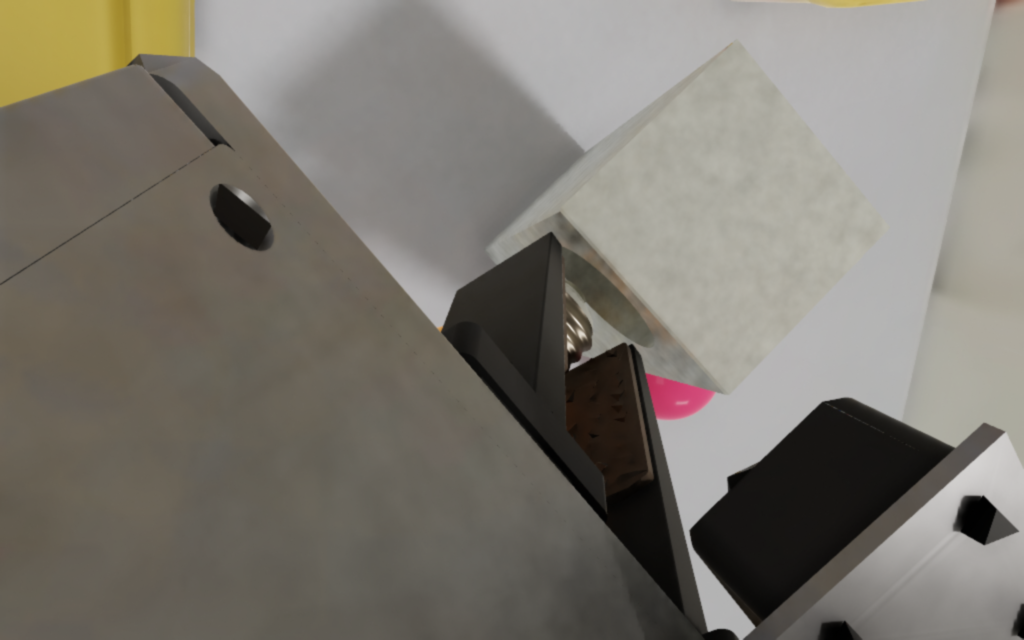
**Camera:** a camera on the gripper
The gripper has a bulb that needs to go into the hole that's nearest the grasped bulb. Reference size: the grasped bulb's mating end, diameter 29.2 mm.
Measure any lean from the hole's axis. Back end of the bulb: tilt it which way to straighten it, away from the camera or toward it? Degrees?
Away from the camera, 7°

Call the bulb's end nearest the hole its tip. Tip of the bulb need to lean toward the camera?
Yes
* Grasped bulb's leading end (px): [576, 289]
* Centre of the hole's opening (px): [601, 297]
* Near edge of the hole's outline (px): [615, 285]
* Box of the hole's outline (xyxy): [551, 245, 654, 347]
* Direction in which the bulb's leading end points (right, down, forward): [0.70, -0.68, 0.23]
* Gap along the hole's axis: 3 mm
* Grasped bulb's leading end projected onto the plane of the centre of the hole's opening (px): [585, 280]
